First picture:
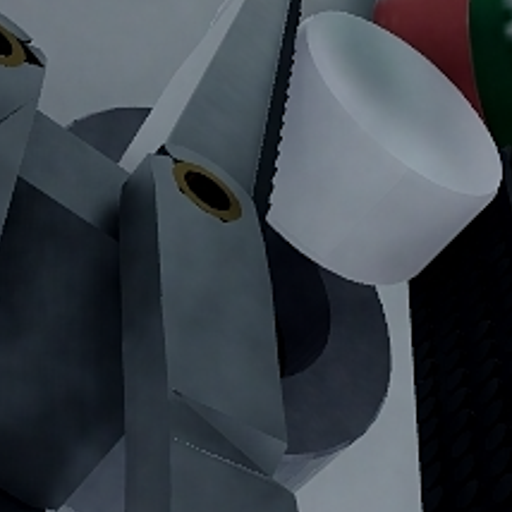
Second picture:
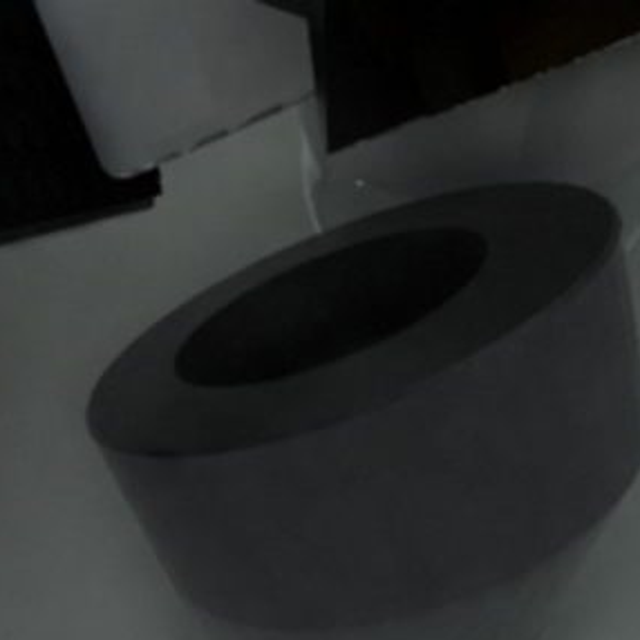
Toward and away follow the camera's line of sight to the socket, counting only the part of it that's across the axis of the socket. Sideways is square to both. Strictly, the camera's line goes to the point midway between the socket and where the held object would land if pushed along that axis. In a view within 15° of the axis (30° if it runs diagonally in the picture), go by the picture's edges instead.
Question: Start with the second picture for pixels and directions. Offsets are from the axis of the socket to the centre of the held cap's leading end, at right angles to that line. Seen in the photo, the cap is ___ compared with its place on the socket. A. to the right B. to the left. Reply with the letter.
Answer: A
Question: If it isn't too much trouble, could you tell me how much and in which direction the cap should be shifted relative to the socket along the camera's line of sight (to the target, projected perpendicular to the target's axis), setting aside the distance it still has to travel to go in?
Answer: 3 mm away from the camera
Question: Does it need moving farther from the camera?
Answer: Yes.
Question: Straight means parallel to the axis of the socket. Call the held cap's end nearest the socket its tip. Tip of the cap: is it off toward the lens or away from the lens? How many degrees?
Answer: Toward the lens, 5°
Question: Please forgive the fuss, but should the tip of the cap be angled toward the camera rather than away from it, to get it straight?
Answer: No
